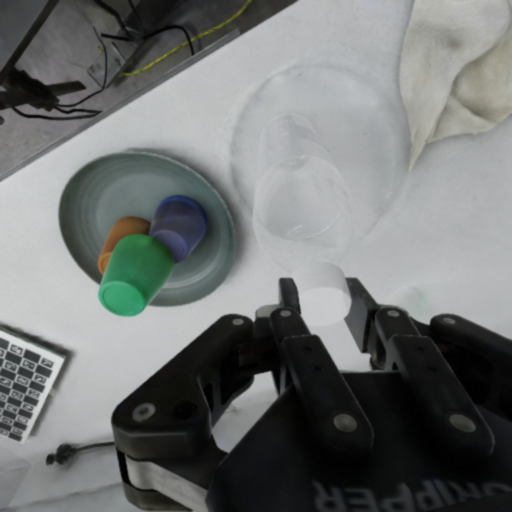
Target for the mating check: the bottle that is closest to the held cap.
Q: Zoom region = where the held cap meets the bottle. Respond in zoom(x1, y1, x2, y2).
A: zoom(240, 180, 380, 320)
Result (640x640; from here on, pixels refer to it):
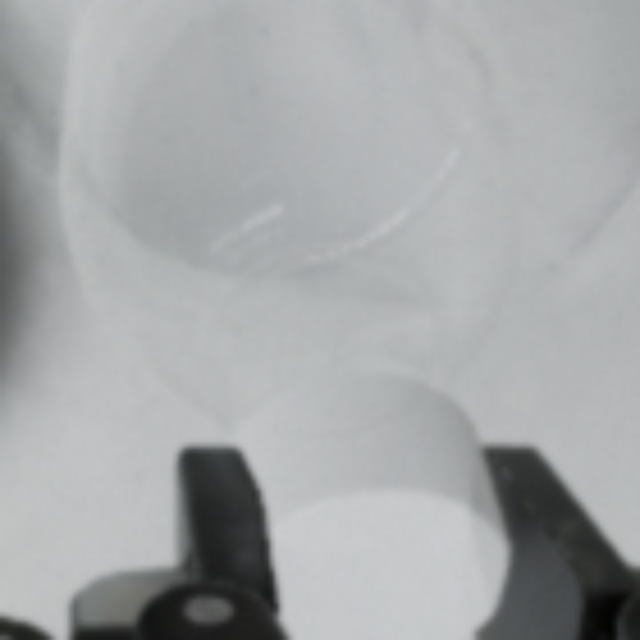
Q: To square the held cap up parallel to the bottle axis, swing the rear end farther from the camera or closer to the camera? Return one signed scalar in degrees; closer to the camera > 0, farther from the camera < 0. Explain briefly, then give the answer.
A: If it were straight, the held cap would be seen about 38° from end-on
It's seen about 46° from end-on
Its rear end leans 46 - 38 = 8° farther from the camera, so its leading end points closer to the camera
=> 8
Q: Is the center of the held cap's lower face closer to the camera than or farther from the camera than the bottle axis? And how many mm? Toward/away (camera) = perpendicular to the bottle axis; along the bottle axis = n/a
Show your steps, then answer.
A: Leading end at (349, 468), bottle at (330, 366)
Gap along the axis ≈ 18.8 mm
Pushed straight on, it lands at (330, 377)
Its miss has a component of 11.1 px farther from the camera
Scale that way ≈ 6.58 px/mm
Offset = 11.1 / 6.58 = 1.7 mm
=> 1.7 mm farther
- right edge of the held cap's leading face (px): (479, 445)
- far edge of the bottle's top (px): (351, 468)
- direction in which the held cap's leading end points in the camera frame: [0.00, -0.65, 0.76]
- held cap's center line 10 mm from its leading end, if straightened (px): (361, 524)
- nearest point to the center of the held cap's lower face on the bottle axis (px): (349, 457)
